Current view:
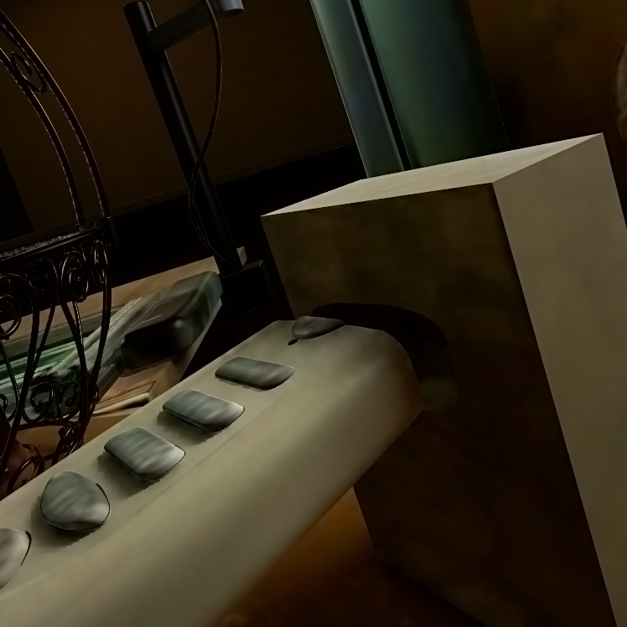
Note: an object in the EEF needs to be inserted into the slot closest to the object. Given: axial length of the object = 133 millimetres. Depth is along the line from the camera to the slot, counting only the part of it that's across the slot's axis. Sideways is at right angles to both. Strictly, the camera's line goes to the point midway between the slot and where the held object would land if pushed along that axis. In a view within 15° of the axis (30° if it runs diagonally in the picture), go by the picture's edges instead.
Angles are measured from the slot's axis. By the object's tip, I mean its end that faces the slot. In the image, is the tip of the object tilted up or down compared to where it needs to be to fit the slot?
up
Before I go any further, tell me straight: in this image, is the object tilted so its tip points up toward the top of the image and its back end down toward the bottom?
Yes
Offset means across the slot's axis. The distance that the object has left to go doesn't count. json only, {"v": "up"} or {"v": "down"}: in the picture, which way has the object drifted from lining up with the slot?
{"v": "up"}
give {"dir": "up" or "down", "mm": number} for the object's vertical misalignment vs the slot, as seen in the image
{"dir": "up", "mm": 2.7}
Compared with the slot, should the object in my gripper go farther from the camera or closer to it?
It should go farther from the camera.
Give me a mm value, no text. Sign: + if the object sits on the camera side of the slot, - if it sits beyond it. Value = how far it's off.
10.6
